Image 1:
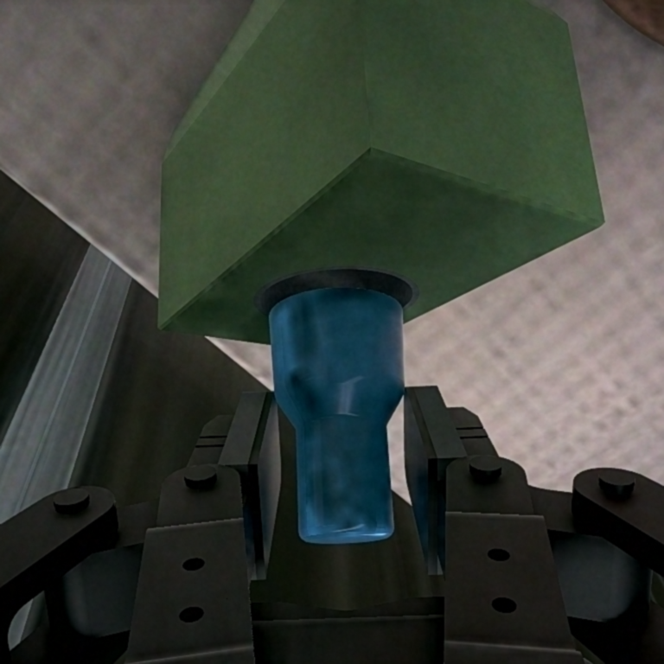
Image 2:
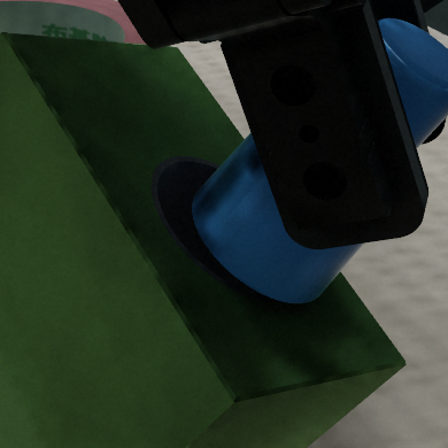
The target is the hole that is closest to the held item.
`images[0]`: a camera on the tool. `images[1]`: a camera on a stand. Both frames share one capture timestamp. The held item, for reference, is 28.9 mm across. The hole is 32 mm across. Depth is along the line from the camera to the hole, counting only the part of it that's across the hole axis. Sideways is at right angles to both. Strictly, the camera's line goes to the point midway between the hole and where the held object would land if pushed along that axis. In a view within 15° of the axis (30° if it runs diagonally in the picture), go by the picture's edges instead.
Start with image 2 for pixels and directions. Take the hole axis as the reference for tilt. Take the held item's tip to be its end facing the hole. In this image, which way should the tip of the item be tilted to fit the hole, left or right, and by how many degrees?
Left, 2 degrees

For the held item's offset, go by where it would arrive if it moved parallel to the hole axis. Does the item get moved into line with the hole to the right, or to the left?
left

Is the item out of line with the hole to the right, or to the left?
right

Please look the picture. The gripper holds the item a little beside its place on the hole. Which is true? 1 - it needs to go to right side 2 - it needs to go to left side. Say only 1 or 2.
2
